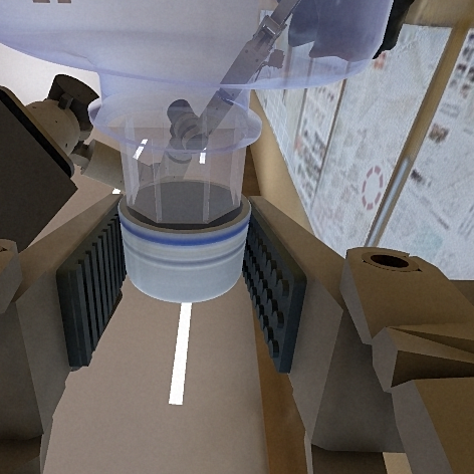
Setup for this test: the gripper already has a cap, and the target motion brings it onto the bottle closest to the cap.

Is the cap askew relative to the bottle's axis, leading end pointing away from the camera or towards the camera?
away
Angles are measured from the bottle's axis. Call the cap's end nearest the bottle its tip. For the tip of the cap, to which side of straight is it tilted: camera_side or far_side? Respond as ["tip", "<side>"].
["tip", "far_side"]
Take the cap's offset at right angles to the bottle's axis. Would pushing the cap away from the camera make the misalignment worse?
Yes
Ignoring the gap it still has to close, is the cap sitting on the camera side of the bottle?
No
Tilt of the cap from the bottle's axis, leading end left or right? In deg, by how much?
right, 1°
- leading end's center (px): [184, 202]
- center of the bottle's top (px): [184, 195]
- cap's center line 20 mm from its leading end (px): [183, 265]
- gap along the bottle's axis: 2.6 mm
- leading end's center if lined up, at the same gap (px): [184, 205]
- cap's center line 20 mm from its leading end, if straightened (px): [184, 263]
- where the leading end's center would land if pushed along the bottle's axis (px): [184, 192]
